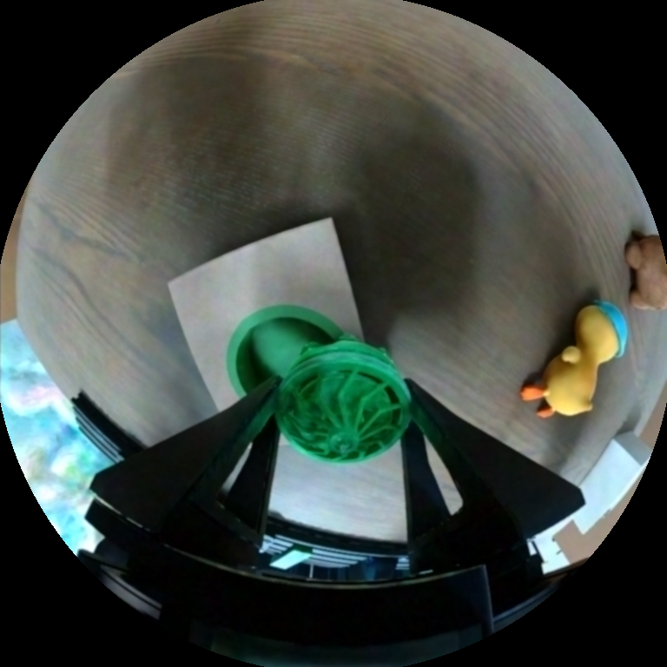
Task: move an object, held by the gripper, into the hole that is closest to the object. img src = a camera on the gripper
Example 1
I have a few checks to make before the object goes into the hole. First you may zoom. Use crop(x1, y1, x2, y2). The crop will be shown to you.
crop(250, 220, 590, 560)
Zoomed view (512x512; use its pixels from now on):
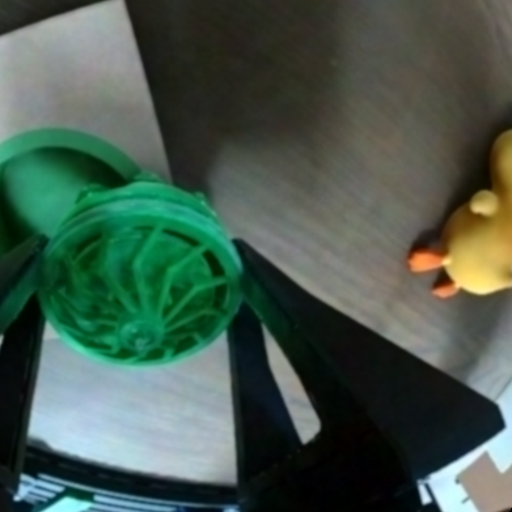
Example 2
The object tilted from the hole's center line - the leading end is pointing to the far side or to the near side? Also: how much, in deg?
3 deg to the near side
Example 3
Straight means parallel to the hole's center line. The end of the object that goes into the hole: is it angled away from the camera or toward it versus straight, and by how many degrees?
Toward the camera, 3°
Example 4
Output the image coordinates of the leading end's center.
[139, 250]
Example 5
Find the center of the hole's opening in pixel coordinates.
[57, 230]
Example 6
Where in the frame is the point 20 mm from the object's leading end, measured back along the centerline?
[139, 293]
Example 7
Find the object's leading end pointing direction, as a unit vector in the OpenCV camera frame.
[0.03, -0.33, 0.94]
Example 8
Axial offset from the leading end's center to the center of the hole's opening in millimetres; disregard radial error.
1.9 mm
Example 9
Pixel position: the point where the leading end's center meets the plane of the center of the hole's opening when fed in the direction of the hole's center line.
[139, 247]
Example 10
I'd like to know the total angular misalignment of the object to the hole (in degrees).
3
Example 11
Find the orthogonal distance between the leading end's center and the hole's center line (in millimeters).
24.8
